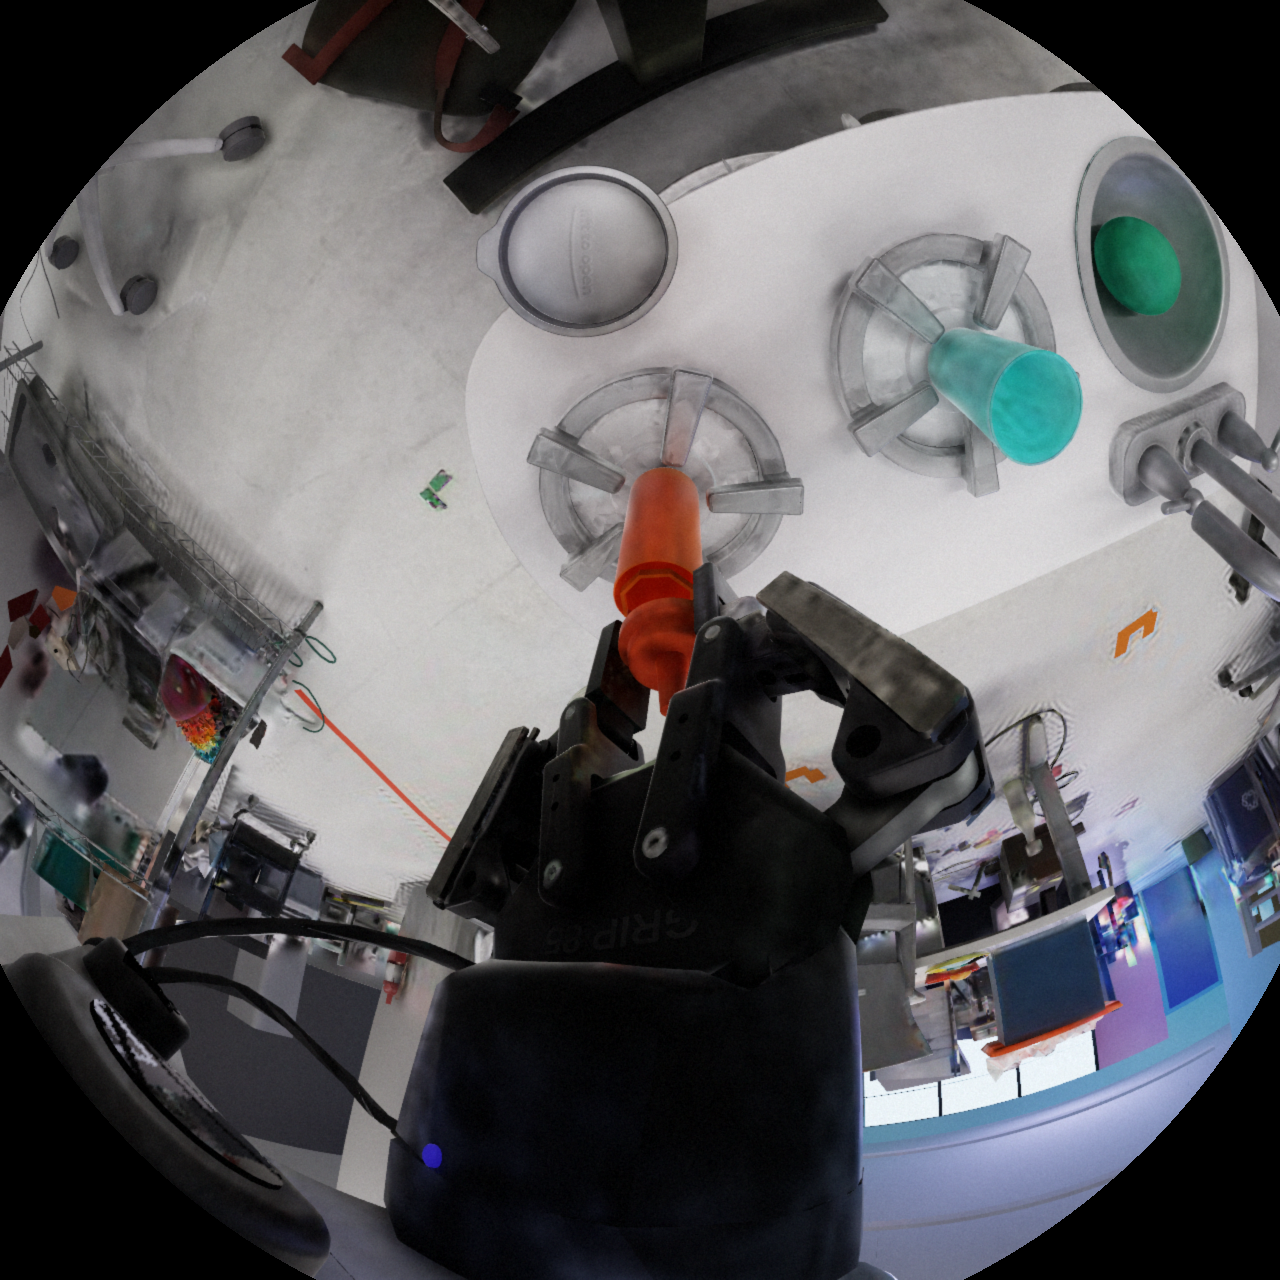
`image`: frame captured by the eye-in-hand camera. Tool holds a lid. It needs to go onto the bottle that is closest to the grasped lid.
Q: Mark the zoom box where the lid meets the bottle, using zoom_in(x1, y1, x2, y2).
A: zoom_in(540, 470, 790, 720)
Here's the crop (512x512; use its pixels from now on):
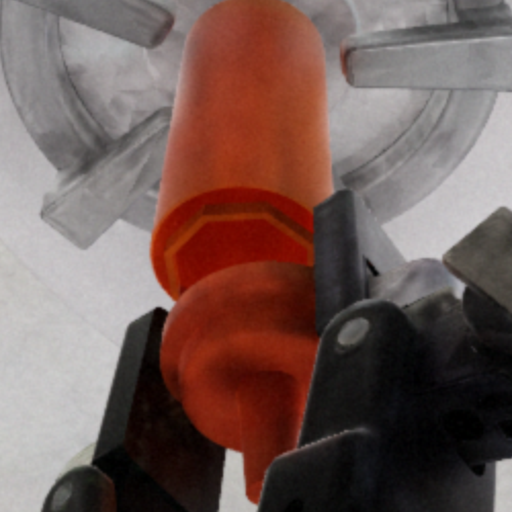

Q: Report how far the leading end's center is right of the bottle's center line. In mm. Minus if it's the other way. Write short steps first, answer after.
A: Leading end at (271, 345), bottle at (241, 273)
Gap along the axis ≈ 27.0 mm
Pushed straight on, it lands at (272, 243)
Its miss has a component of 30.1 px right
Scale that way ≈ 5.45 px/mm
Offset = 30.1 / 5.45 = 5.5 mm
Answer: 5.5

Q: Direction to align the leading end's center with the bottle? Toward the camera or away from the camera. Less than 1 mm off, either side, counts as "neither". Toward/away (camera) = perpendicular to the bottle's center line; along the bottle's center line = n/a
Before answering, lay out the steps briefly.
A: Leading end at (271, 345), bottle at (241, 273)
Gap along the axis ≈ 27.0 mm
Pushed straight on, it lands at (272, 243)
Its miss has a component of 31.7 px toward the camera
Scale that way ≈ 4.24 px/mm
Offset = 31.7 / 4.24 = 7.5 mm
Answer: Away

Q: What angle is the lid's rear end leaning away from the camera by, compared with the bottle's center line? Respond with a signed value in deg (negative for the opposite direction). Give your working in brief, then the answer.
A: Leading end at (271, 345)
20 mm back along its center line: (270, 434)
If it were straight, that would be at (269, 439)
The difference has a component of 4.9 px toward the camera
At about 4.47 px/mm, that's 4.9 / 4.47 = 1.1 mm
Its rear end leans asin(1.1 / 20) = 3° that way, so its leading end points away from the camera
Answer: -3
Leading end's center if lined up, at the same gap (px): (236, 377)
